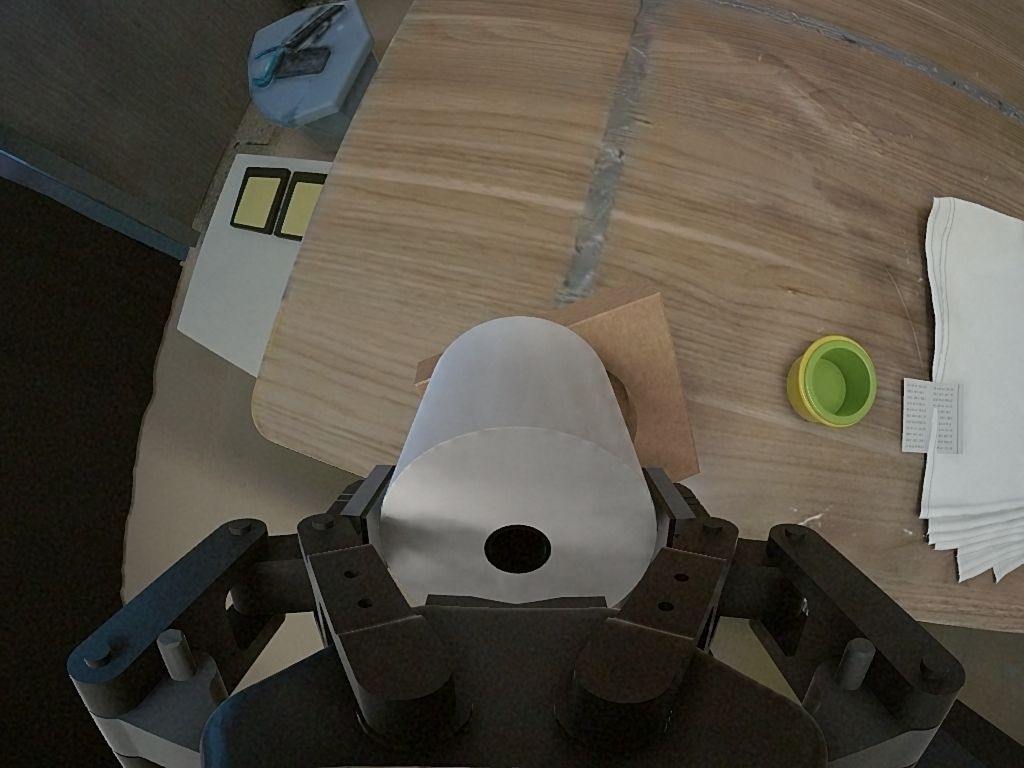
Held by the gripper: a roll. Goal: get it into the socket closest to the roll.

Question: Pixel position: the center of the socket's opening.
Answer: [564, 432]

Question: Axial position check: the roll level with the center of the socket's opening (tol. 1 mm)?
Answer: No

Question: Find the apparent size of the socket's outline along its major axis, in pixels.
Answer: 152 px

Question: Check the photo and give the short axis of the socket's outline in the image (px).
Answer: 129 px

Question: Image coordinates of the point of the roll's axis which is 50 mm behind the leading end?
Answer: [518, 479]

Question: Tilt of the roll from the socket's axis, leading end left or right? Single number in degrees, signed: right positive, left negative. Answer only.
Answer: 6

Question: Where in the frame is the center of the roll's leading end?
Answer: [519, 404]

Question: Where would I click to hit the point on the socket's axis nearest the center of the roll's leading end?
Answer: [576, 466]

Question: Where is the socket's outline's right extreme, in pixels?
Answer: [636, 408]

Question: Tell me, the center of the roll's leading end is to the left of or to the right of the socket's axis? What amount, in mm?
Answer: Left, 14 mm

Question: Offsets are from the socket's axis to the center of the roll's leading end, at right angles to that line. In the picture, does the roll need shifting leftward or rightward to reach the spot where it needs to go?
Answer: It needs shifting rightward.

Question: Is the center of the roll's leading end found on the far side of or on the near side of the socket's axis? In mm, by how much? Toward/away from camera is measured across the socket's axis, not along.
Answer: Near side, 36 mm

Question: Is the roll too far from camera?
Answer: No
